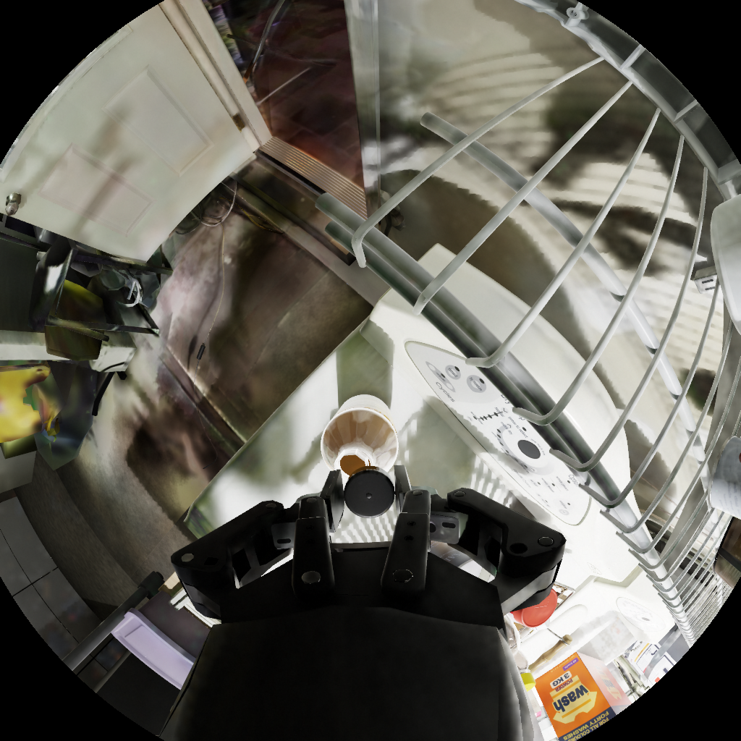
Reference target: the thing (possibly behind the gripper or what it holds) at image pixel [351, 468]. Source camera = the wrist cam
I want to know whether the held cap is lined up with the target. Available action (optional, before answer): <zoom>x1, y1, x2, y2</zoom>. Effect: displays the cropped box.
<zoom>320, 430, 450, 560</zoom>
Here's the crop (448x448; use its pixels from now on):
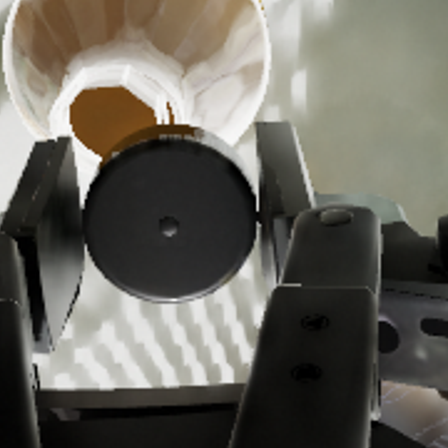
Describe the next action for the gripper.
Tilt the held cap's back end 3 deg right and 9 deg to the far side, pivoting on its leading end. Move the held cap 0.0141 m left. Then slide it straight on.
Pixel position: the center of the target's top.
[108, 133]
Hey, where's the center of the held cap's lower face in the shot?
[171, 204]
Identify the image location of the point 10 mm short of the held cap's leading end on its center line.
[168, 220]
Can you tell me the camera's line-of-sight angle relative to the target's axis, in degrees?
22 deg
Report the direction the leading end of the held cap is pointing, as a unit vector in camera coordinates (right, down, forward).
[0.05, 0.14, 0.99]
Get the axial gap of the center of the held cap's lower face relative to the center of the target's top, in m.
0.0273 m
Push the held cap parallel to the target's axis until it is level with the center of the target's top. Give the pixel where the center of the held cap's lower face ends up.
[176, 148]
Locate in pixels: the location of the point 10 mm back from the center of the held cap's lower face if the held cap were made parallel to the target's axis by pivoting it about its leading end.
[169, 229]
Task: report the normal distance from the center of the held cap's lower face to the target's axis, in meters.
0.0141 m
